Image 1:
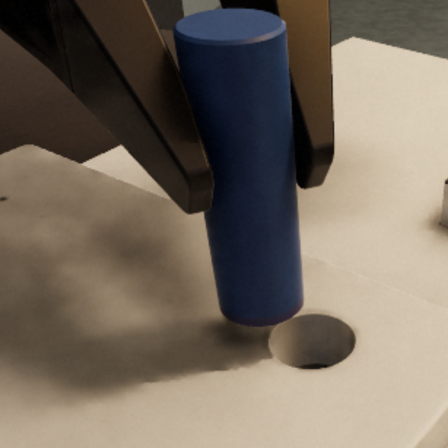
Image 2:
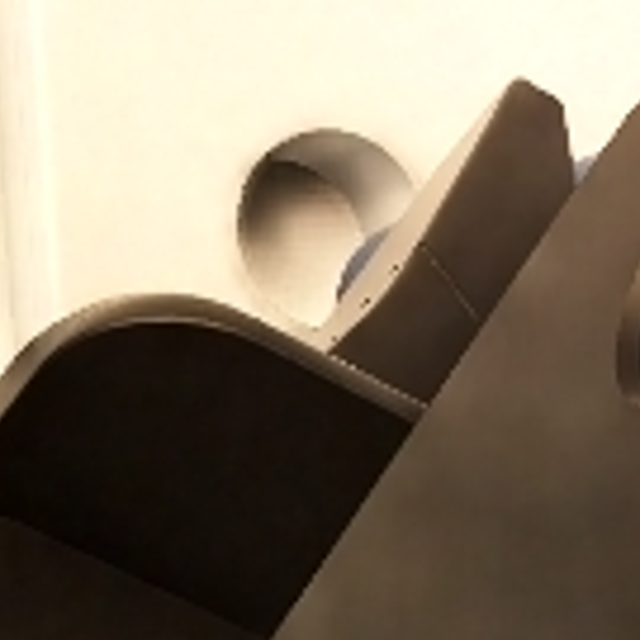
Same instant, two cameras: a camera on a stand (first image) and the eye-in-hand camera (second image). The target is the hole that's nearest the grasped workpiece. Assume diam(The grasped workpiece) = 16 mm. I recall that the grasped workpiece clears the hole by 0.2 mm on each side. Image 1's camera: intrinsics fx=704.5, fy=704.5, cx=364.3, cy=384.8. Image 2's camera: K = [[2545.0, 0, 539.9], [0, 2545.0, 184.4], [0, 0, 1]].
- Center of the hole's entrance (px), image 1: [312, 340]
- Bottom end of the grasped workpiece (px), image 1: [262, 302]
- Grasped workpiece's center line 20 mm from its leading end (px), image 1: [250, 207]
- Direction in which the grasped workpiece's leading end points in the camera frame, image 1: [0.00, 0.73, 0.68]
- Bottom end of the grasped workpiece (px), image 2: [424, 317]
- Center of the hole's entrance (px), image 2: [334, 229]
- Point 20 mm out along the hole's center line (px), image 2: [431, 189]
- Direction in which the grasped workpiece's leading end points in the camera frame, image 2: [-0.44, 0.15, 0.88]
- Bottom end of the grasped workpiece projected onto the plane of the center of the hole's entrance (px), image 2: [386, 329]
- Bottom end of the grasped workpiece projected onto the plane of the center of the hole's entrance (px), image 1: [265, 334]
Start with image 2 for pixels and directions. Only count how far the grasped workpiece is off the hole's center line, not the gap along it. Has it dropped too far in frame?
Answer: Yes
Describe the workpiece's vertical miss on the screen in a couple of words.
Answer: Too far down
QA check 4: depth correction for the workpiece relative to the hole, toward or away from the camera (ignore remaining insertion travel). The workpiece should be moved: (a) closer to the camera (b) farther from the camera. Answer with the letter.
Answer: a
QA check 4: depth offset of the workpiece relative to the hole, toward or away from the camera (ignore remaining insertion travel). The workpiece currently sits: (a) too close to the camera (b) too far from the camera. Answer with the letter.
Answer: b
